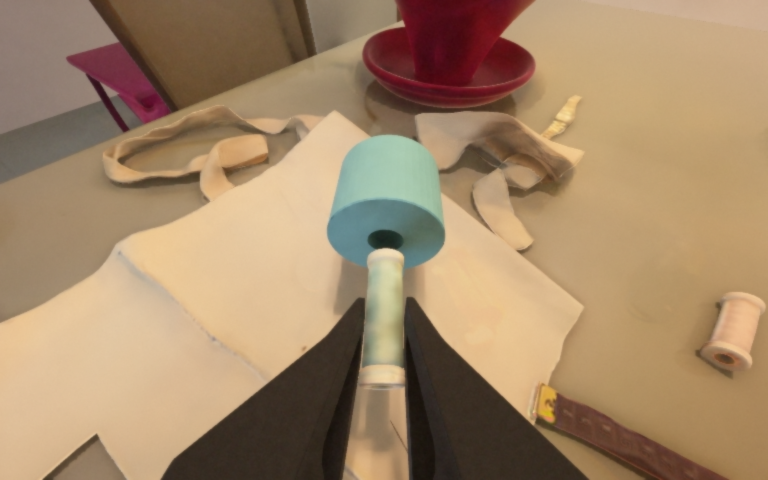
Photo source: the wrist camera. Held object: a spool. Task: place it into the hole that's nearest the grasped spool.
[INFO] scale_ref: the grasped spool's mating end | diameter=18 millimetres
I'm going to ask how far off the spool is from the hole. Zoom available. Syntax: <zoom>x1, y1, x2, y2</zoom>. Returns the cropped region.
<zoom>260, 180, 500, 420</zoom>
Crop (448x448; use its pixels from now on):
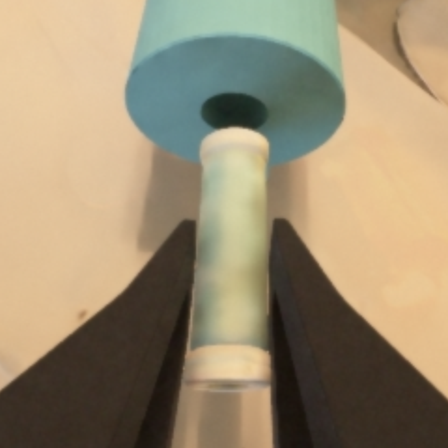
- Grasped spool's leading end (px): [234, 144]
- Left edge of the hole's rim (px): [200, 111]
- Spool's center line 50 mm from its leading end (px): [229, 349]
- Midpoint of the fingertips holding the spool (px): [233, 240]
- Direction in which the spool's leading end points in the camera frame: [0.03, -0.81, 0.58]
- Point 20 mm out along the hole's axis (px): [230, 176]
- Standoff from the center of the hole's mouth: 10.3 mm
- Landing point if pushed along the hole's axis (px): [236, 113]

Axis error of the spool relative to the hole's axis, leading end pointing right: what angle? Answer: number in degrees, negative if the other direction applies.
-1.5

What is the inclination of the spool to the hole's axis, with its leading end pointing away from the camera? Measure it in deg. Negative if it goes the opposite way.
-1.3

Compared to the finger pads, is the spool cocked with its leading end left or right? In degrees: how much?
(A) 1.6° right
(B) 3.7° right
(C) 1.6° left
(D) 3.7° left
C

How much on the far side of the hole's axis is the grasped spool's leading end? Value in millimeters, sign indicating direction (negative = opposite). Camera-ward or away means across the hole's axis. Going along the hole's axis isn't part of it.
-0.3
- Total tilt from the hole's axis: 1.9°
